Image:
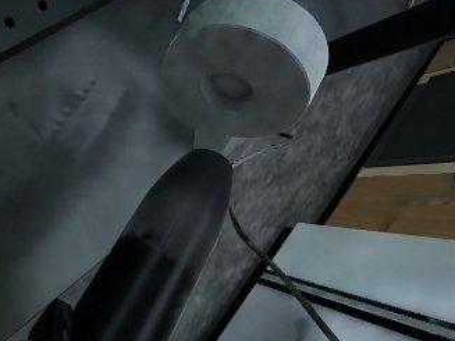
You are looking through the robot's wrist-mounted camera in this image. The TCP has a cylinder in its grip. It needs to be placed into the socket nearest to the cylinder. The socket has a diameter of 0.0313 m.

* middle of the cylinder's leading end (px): [209, 164]
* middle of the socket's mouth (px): [225, 92]
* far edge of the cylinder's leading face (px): [201, 176]
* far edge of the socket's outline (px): [218, 107]
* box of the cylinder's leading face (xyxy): [186, 146, 234, 180]
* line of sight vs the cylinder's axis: 53 degrees
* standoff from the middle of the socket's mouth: 5.11 cm
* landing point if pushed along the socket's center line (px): [252, 87]
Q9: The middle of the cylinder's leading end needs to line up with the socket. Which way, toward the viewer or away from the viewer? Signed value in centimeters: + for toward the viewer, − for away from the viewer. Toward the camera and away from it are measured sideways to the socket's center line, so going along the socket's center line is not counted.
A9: -1.11
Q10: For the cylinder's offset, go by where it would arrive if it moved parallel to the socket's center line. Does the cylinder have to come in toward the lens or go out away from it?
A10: out
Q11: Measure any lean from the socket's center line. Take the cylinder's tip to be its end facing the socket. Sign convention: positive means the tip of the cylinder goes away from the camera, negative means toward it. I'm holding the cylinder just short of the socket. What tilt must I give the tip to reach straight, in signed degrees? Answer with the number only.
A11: -10
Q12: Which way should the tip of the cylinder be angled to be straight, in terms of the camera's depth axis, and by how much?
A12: Toward the camera, 10°
